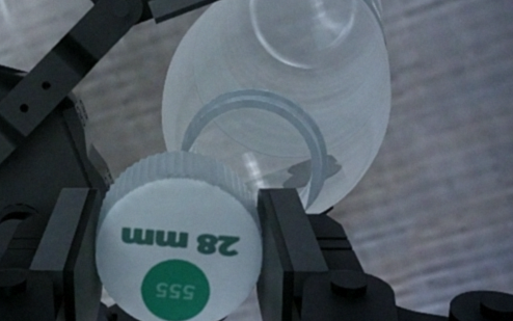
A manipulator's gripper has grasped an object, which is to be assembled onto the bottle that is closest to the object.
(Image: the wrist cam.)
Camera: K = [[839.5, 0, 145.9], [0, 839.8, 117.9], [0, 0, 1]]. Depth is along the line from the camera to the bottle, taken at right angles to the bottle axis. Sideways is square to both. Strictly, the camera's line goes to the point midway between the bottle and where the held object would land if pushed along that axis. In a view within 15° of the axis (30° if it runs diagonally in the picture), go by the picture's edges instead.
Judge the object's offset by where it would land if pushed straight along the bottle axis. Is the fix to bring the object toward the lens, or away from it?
Toward the lens, 8.7 mm.

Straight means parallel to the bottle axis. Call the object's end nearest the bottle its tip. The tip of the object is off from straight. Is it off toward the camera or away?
away

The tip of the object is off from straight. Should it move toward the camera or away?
toward

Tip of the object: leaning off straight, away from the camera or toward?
Away

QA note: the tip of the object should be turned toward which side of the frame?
Right

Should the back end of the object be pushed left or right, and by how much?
Left, 11°

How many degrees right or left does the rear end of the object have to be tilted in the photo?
11° left.

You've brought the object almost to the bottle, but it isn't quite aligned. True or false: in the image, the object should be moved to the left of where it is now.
False

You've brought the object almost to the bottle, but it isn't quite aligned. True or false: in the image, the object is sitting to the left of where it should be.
True
